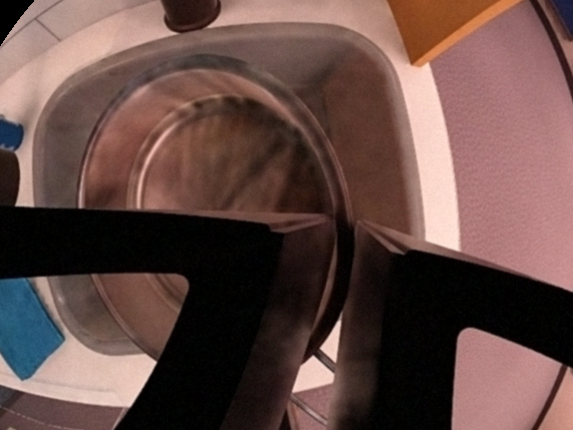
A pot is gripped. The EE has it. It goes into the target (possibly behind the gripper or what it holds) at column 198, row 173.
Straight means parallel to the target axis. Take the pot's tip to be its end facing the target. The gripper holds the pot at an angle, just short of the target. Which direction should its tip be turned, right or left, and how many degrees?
Left, 23 degrees
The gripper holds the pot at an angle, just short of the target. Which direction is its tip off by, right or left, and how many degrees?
Right, 23 degrees
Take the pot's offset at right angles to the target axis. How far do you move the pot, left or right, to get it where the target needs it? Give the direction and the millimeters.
13.9 mm left
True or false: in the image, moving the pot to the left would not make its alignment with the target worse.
True
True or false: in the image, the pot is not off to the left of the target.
True
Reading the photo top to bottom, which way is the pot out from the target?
Toward the bottom
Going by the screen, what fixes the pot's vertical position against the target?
Bring it higher
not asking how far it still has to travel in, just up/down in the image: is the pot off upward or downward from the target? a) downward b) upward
a
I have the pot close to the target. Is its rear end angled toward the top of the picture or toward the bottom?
Bottom
